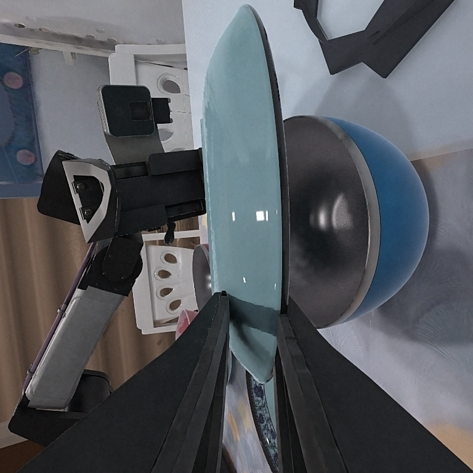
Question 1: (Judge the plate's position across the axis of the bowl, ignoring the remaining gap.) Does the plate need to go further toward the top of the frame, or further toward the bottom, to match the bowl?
Further toward the bottom
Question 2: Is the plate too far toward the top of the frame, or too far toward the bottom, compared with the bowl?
Too far toward the top
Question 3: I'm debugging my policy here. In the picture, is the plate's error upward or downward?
Upward
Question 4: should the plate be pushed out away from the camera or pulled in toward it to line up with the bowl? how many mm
pulled in toward the camera, 5.3 mm
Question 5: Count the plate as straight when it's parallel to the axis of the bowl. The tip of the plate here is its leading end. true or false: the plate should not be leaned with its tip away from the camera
false
